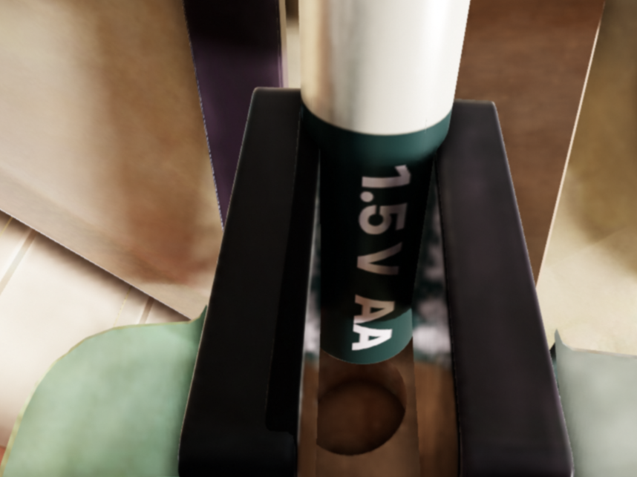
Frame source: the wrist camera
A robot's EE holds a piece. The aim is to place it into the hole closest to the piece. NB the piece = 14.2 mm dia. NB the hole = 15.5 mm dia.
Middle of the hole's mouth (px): [351, 397]
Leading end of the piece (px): [360, 322]
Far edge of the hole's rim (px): [342, 348]
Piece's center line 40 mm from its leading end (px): [381, 31]
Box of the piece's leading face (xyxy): [306, 281, 414, 369]
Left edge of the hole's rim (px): [297, 410]
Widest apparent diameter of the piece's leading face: 109 px
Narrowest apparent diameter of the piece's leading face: 87 px
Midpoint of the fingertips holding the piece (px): [370, 159]
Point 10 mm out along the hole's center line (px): [343, 365]
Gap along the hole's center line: 12.4 mm
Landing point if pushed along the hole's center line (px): [368, 365]
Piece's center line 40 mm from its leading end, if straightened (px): [316, 68]

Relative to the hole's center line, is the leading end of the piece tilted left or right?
Left

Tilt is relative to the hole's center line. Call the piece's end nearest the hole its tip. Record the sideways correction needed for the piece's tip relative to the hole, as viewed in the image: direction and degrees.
Right, 9°

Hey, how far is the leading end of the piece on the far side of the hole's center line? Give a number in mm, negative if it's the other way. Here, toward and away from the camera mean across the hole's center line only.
4.2

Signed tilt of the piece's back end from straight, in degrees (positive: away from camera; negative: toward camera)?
+7°

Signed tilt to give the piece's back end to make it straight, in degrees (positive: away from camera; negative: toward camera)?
-7°
